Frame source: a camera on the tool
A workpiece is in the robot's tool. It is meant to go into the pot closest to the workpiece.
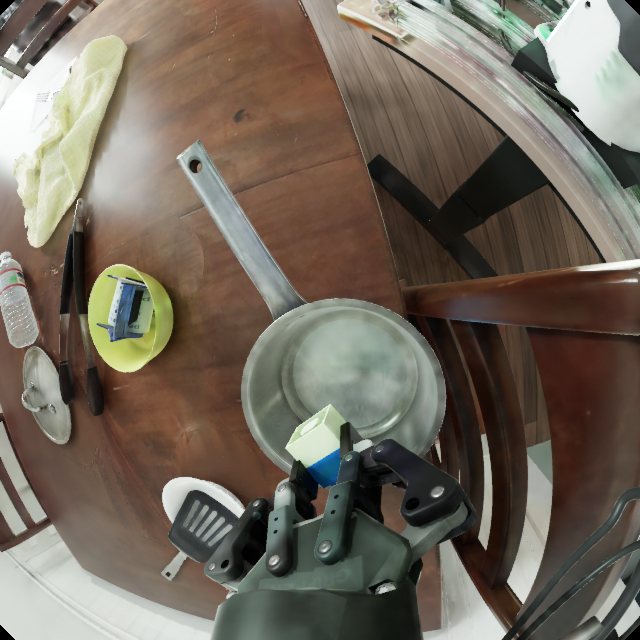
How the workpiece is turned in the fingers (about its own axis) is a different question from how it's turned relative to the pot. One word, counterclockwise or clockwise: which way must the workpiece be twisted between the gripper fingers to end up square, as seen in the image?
clockwise

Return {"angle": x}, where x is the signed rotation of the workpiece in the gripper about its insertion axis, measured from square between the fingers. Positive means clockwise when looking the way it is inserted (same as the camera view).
{"angle": -6.2}

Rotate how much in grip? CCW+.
-6.2°

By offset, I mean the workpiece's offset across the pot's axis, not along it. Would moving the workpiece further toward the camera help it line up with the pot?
Yes

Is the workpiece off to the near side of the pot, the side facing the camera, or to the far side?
far
